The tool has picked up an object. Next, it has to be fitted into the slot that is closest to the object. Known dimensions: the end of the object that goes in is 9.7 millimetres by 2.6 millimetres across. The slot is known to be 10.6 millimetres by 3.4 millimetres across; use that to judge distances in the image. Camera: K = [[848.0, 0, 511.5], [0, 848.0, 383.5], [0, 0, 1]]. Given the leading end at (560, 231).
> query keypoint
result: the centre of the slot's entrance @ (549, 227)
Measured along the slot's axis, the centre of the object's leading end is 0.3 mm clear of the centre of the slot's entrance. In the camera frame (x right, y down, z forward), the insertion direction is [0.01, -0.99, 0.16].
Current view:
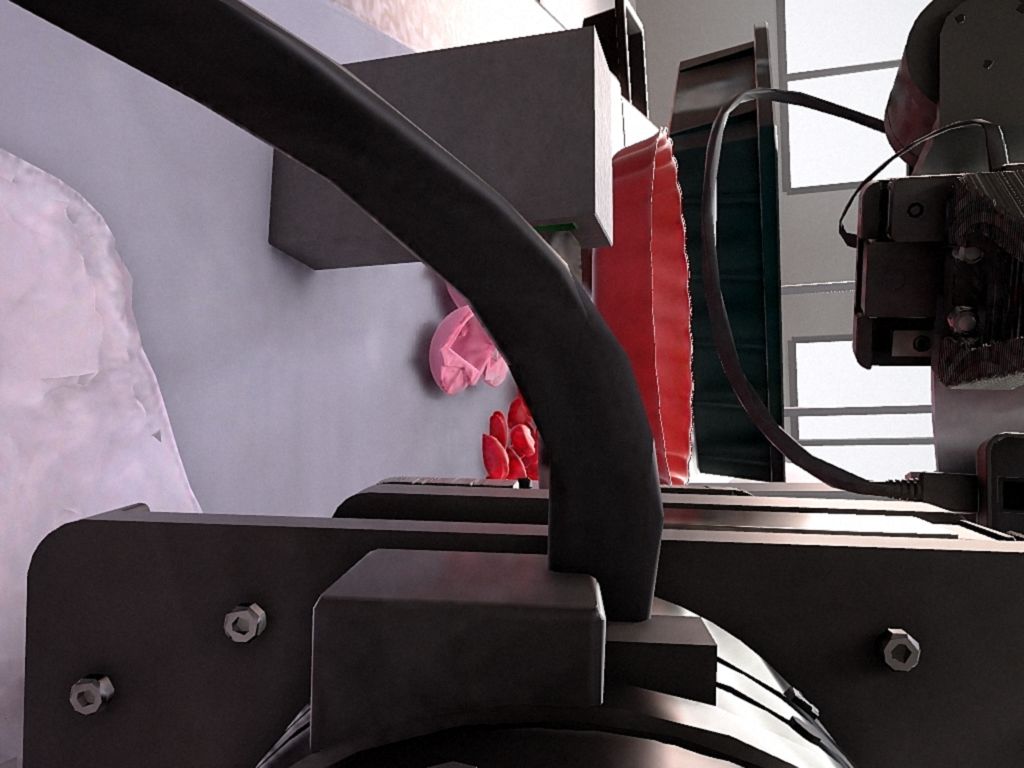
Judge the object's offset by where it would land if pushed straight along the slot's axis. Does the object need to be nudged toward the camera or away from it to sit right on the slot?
Toward it
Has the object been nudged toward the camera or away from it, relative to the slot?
Away from it
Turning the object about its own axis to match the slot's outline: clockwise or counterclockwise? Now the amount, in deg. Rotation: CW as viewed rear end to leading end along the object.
Counterclockwise, 13°
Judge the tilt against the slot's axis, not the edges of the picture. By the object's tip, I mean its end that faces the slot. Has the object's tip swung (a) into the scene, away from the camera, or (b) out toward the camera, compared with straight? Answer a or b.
b
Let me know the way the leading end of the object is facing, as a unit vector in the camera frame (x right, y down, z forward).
[-0.01, -1.00, 0.02]
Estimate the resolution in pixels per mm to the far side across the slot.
1.6
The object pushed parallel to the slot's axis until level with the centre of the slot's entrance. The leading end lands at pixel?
(560, 230)
